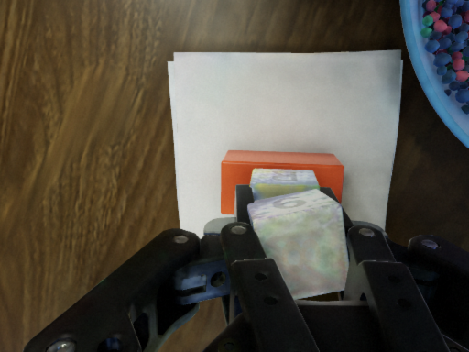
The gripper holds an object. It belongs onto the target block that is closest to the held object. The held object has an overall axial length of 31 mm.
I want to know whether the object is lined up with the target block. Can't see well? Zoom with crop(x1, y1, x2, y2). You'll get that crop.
crop(190, 130, 360, 300)
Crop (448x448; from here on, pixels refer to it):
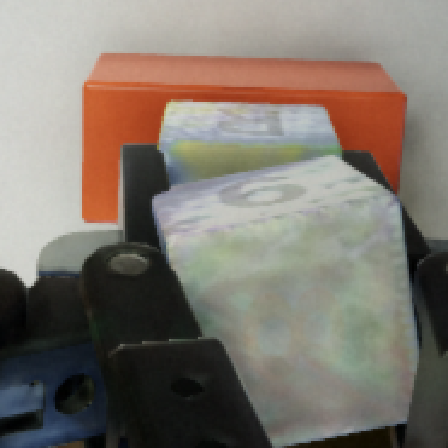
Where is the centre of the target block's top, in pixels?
[246, 232]
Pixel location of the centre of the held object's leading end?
[256, 264]
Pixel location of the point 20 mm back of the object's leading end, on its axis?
[282, 306]
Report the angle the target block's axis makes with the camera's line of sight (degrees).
21
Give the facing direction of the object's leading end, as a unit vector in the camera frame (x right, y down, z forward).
[-0.04, -0.14, 0.99]
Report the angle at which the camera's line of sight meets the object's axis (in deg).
19
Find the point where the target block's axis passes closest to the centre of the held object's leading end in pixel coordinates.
[248, 253]
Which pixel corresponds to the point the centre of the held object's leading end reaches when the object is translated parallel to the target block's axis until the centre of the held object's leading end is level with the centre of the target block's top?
[253, 242]
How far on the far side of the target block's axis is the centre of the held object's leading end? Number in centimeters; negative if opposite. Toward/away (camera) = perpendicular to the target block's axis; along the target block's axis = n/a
0.18
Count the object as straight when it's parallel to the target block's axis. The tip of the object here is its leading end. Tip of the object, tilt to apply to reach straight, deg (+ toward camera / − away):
5°
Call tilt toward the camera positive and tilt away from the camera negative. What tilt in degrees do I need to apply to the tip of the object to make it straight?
+5°
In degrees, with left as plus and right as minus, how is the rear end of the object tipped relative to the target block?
-8°
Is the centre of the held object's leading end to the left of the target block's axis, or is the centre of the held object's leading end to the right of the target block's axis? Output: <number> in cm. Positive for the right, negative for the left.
0.10
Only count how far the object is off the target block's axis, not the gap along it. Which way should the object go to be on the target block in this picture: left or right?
left
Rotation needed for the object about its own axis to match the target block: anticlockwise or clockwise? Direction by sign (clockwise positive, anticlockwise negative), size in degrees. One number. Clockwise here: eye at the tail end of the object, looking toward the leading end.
10
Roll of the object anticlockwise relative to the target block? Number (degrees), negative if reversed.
10
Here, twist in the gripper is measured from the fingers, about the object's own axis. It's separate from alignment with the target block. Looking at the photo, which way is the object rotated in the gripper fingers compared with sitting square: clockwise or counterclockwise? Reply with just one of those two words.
counterclockwise
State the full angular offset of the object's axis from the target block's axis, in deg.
10
